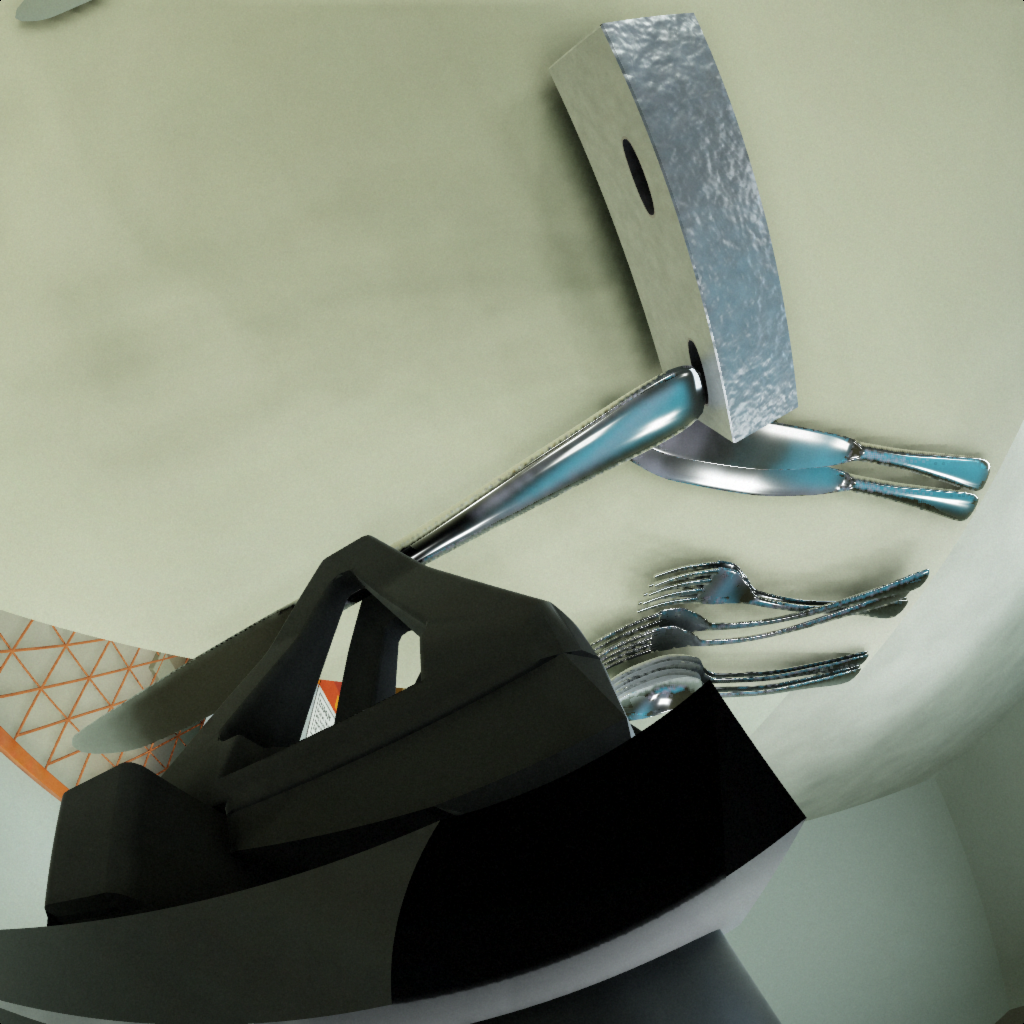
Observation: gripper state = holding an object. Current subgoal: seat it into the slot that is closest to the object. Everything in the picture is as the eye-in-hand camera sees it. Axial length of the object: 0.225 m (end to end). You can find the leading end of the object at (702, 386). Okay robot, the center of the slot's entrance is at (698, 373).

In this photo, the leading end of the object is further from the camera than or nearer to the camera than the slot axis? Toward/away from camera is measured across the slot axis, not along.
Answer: Further

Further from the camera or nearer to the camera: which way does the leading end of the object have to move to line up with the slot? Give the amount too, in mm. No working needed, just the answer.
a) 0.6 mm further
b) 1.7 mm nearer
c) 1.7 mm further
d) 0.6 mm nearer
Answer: b

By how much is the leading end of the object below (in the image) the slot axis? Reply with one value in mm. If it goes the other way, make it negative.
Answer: +3.7

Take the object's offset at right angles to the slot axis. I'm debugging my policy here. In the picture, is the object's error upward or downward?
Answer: Downward

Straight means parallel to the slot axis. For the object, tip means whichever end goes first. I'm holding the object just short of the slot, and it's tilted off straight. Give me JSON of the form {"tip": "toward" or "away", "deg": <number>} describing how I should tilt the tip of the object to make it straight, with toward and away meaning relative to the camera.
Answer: {"tip": "toward", "deg": 5}

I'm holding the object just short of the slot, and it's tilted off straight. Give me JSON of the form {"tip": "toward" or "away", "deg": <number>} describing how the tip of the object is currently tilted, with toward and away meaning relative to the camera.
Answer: {"tip": "away", "deg": 5}

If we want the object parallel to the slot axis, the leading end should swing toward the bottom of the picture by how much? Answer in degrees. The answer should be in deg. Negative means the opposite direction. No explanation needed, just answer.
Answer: +2

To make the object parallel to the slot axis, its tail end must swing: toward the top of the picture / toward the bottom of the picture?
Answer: Up
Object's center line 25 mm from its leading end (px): (629, 427)
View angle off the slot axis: 64°
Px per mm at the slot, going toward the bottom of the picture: 3.7

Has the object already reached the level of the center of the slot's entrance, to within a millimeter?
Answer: Yes
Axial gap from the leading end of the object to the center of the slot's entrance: 0.1 mm
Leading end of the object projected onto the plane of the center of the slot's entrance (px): (702, 386)
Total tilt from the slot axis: 6°
